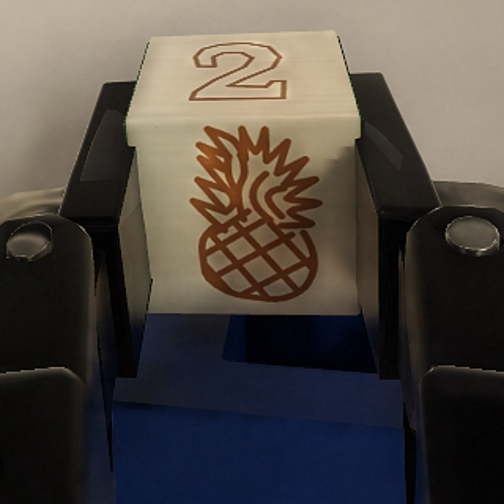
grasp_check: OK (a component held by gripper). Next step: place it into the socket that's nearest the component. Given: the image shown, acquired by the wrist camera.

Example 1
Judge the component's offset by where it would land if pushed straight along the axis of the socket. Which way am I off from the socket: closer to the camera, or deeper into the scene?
Deeper into the scene.
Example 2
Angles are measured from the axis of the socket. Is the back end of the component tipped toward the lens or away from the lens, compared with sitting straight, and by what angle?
Toward the lens, 10°
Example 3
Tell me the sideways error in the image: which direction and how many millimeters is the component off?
Left, 12.5 mm
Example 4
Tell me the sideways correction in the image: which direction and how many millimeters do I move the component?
Right, 12.5 mm
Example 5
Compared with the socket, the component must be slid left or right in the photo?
Right
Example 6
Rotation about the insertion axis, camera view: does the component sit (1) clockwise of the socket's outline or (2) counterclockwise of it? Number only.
2
